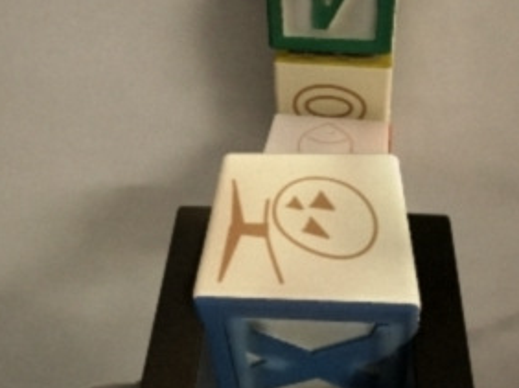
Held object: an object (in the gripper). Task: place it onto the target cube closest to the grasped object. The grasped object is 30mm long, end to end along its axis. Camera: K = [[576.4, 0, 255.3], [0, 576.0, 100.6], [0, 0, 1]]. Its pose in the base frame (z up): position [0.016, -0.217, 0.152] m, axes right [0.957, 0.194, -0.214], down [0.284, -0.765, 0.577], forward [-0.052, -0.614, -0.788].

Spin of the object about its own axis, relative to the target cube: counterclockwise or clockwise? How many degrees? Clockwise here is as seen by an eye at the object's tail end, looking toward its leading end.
1° counterclockwise
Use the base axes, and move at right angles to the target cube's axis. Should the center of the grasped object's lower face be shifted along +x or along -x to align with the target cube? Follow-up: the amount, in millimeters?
0.4 mm -x
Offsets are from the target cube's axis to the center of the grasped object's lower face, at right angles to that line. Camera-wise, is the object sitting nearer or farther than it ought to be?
nearer
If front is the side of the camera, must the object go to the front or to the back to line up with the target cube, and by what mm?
To the back, 4.8 mm.
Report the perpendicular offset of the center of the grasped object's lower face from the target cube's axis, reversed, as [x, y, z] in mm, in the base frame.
[-0.4, -4.9, 0.0]
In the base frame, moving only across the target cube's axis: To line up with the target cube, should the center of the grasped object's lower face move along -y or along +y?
-y
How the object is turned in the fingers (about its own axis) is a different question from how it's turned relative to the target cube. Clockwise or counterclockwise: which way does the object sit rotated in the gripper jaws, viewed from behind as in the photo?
Counterclockwise
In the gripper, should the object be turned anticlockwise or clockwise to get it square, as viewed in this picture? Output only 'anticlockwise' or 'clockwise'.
clockwise
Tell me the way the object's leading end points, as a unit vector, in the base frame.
[-0.10, -0.04, -0.99]
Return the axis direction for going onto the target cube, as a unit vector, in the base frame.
[0.00, 0.00, -1.00]
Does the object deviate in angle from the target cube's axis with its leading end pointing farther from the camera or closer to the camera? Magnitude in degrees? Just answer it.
2° farther
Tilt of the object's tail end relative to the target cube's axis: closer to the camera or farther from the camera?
closer
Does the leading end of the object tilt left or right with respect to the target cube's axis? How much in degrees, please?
6° left
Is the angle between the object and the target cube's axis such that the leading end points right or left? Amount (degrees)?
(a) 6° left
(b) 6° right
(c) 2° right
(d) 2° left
a
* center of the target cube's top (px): (330, 90)
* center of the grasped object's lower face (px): (312, 211)
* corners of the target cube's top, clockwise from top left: (271, 60), (393, 66), (389, 119), (275, 111)
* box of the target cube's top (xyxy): [271, 60, 393, 119]
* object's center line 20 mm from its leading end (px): (308, 304)
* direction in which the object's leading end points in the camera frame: [0.11, -0.57, 0.81]
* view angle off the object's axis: 46°
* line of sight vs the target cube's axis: 35°
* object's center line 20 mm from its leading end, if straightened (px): (294, 303)
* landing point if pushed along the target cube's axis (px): (337, 75)
